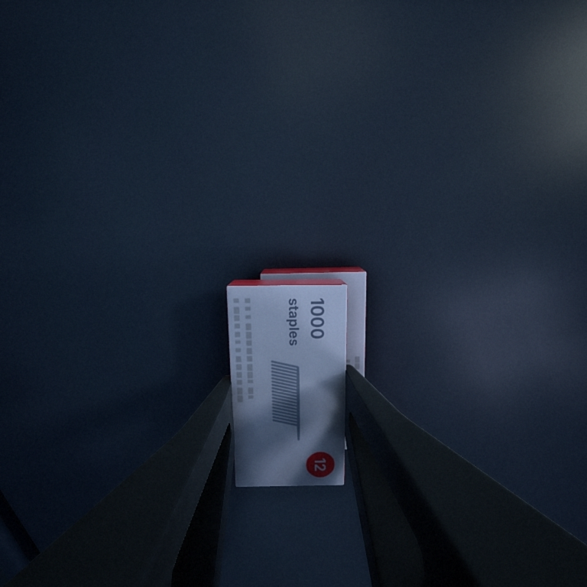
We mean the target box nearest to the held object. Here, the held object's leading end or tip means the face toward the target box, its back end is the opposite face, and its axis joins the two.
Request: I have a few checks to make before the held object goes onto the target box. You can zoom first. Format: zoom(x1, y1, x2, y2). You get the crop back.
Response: zoom(100, 190, 460, 550)
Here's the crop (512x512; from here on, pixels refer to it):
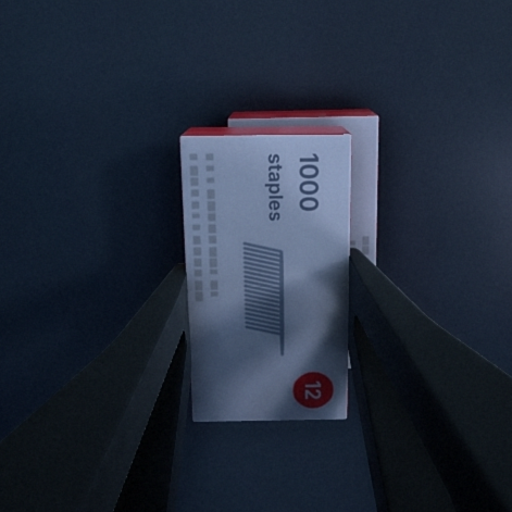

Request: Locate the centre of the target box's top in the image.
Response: (304,250)

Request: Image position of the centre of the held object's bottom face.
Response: (268,262)

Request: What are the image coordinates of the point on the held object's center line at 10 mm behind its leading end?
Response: (268,280)

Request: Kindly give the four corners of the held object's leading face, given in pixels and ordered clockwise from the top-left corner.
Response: (189,127), (343,125), (339,383), (200,386)

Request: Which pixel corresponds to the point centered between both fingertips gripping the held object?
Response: (267,274)

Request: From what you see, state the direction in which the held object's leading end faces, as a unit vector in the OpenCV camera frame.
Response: [-0.01, -0.17, 0.99]

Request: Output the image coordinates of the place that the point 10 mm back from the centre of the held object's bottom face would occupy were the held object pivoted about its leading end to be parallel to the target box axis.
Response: (267,280)

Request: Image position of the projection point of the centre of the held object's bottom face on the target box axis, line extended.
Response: (305,254)

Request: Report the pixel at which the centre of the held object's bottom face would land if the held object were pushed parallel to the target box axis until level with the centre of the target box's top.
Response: (268,258)

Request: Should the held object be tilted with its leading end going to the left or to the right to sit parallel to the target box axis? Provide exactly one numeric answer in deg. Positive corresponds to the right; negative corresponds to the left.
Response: 1.4

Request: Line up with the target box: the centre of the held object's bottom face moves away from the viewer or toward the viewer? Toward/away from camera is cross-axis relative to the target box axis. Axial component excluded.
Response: Toward

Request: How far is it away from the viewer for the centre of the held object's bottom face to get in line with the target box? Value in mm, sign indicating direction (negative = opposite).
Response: -1.8

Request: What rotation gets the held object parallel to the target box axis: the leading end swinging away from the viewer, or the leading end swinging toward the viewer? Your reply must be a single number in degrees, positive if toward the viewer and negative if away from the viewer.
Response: 1.0

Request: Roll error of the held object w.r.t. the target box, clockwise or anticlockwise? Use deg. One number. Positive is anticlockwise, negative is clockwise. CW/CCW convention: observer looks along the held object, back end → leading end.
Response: -0.7
